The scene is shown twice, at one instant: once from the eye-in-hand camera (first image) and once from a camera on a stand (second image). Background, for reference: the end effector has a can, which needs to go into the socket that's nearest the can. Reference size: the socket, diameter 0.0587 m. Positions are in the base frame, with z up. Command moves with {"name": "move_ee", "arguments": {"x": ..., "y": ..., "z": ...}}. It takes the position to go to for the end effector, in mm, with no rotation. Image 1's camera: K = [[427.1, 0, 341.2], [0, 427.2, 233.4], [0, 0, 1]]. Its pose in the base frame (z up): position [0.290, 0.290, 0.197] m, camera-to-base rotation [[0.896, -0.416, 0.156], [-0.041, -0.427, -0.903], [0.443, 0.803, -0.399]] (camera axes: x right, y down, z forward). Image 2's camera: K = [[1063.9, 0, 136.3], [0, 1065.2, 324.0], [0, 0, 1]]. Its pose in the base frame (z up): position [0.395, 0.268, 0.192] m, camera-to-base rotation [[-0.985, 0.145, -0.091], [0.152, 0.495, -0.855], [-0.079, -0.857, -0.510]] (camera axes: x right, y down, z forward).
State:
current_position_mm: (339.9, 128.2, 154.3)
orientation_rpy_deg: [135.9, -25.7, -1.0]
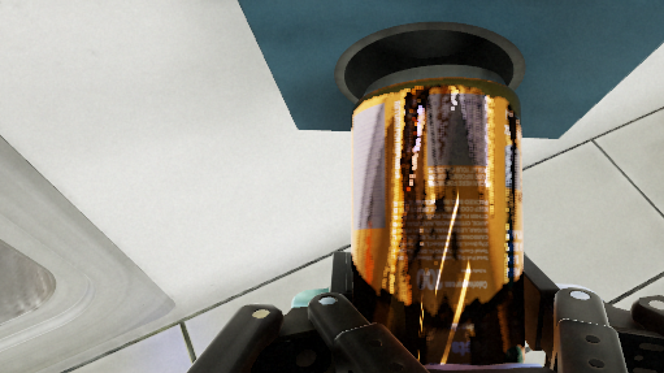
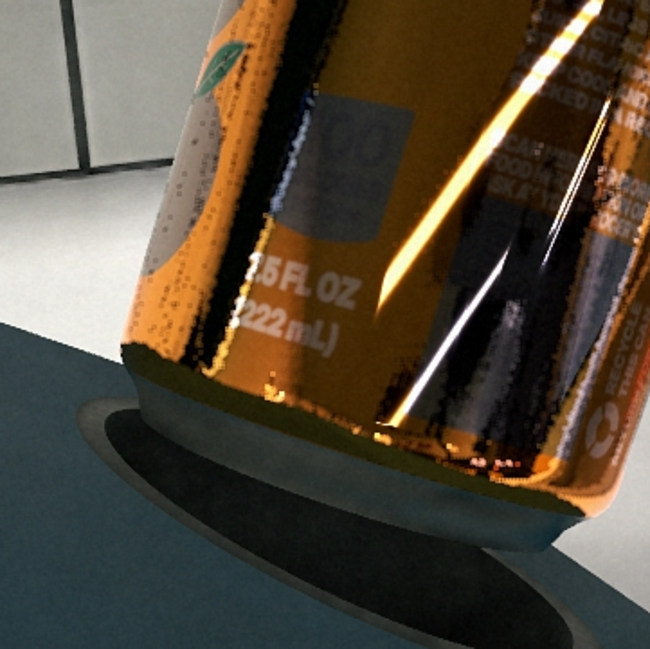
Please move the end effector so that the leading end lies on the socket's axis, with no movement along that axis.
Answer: {"name": "move_ee", "arguments": {"x": 338.1, "y": 127.3, "z": 152.9}}
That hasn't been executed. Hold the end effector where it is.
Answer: {"name": "move_ee", "arguments": {"x": 339.9, "y": 128.2, "z": 154.3}}
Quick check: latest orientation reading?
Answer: [135.9, -25.7, -1.0]
